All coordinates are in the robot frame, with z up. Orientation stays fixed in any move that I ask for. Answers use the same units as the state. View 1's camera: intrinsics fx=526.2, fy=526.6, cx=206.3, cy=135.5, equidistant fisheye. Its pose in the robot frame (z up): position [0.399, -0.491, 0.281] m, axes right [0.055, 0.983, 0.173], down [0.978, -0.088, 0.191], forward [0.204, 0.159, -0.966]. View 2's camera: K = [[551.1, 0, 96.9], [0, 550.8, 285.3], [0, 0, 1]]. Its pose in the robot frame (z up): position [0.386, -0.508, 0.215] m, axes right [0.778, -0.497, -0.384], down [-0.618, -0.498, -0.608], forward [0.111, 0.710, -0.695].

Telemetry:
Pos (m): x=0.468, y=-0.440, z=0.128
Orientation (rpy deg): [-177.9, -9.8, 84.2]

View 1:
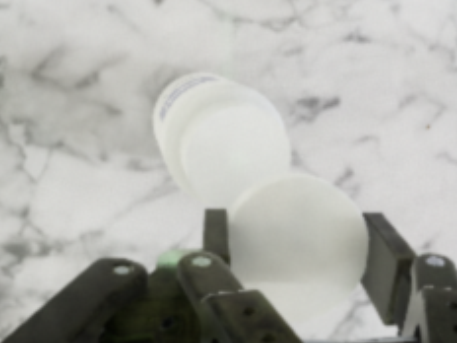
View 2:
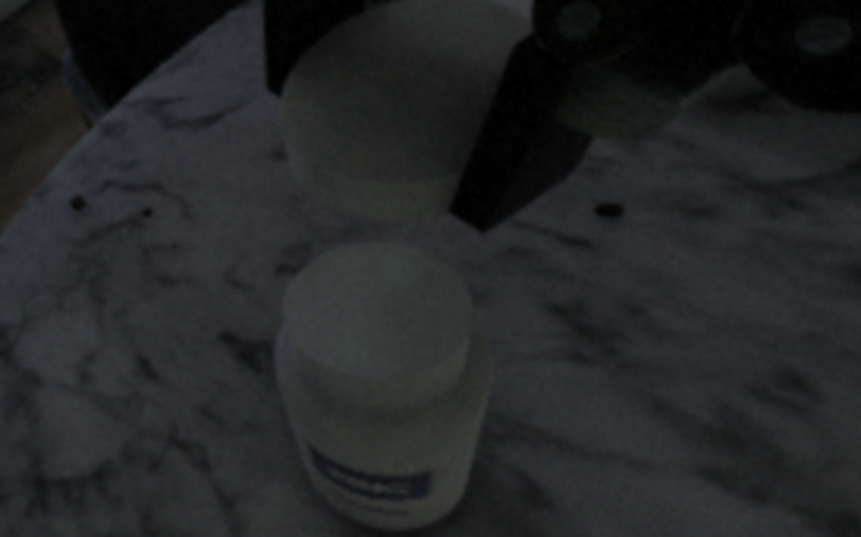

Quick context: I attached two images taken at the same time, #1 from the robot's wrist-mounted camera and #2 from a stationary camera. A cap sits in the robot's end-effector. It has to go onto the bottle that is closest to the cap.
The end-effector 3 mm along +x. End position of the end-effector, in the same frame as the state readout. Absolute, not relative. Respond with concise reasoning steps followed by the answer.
Now at x=0.468, y=-0.440, z=0.128
Move by x=0.003, y=0.000, z=0.000
x: 0.468 + 0.003 = 0.471
y: -0.440 + 0.000 = -0.440
z: 0.128 + 0.000 = 0.128
Answer: x=0.471, y=-0.440, z=0.128
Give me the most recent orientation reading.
[-177.9, -9.8, 84.2]
